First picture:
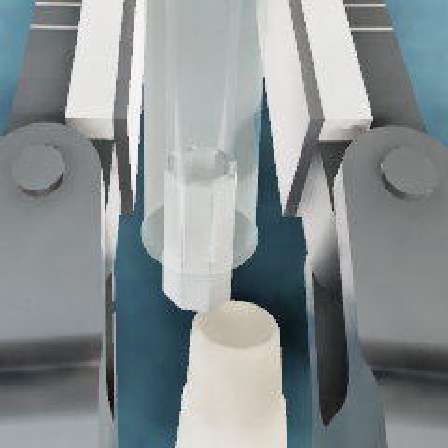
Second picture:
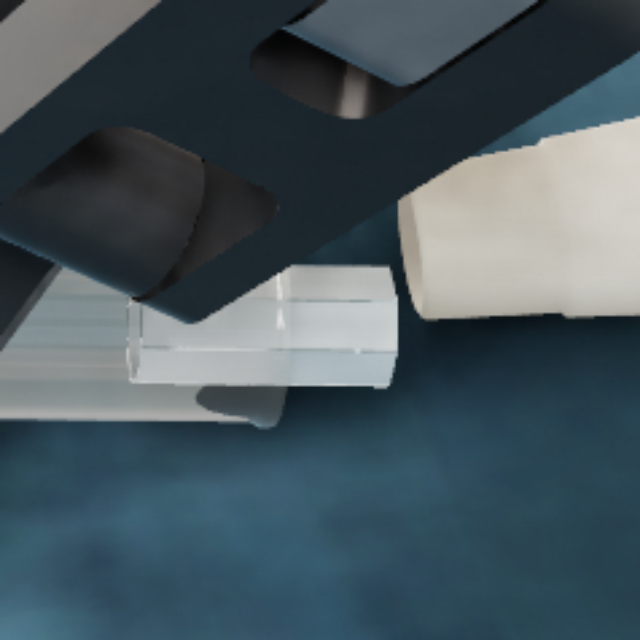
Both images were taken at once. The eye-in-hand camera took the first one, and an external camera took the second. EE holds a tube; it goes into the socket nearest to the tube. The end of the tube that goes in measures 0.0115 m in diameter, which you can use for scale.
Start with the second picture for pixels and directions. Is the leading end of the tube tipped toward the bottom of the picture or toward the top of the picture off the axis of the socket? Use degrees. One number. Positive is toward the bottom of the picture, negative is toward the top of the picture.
8
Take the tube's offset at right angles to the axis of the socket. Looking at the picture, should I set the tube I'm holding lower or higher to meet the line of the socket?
higher
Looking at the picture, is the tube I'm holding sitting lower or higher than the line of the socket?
lower
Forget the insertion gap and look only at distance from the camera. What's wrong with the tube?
Too close to the camera.
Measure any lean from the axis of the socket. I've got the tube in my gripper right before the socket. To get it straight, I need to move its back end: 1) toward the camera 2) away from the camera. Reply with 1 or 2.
2
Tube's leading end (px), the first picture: [197, 285]
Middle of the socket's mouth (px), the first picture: [235, 323]
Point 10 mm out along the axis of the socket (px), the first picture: [237, 269]
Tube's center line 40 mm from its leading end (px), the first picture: [203, 79]
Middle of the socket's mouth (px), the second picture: [410, 246]
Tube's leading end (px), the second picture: [383, 326]
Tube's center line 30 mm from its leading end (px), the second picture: [76, 322]
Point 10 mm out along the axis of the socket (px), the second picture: [309, 258]
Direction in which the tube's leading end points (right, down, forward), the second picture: [1.00, 0.02, 0.08]
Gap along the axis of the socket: 4.0 mm
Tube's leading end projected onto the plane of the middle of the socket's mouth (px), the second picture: [424, 321]
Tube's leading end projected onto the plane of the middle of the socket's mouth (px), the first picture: [197, 306]
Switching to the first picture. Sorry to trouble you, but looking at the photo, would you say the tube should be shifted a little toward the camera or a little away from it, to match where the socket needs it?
toward
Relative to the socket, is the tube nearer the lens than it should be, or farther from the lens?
Farther
